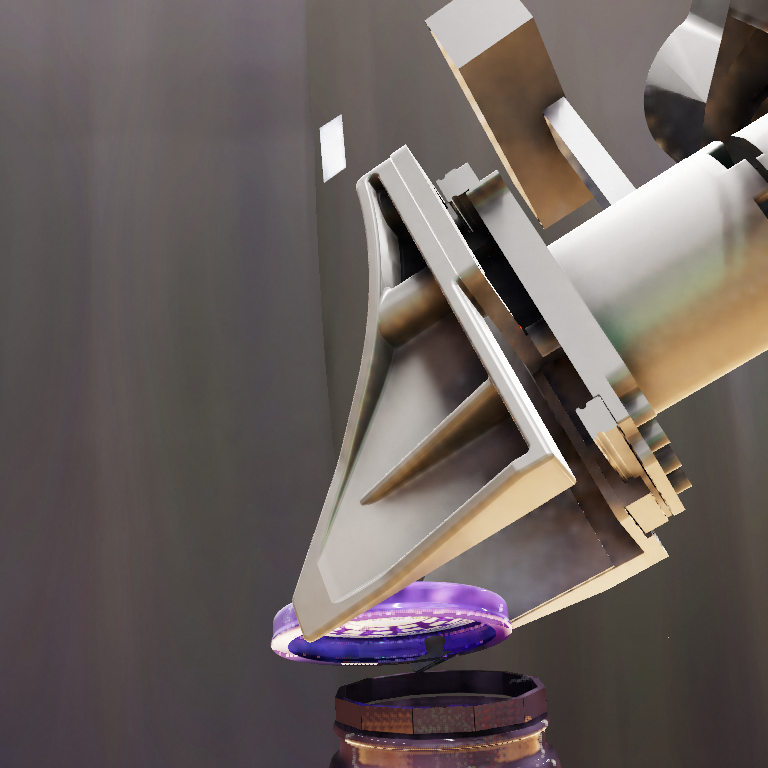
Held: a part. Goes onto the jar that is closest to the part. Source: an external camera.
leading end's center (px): [392, 642]
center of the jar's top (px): [438, 686]
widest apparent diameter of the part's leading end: 243 px
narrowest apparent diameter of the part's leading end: 52 px
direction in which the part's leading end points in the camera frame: [0.06, 0.88, -0.46]
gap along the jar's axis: 14 mm
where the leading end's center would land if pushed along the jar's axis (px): [394, 695]
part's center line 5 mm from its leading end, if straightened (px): [391, 623]

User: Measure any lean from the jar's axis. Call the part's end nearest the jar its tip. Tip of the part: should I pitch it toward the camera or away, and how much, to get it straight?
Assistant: Away, 19°

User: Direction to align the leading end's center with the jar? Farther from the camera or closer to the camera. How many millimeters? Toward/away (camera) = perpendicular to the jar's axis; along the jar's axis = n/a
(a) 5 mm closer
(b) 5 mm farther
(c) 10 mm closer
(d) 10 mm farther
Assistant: d

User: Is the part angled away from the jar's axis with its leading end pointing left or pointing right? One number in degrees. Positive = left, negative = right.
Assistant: -1

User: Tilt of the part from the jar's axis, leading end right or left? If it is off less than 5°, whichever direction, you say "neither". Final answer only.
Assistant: neither

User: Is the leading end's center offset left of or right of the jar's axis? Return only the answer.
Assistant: left

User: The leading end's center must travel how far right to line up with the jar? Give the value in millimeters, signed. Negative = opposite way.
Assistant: 12
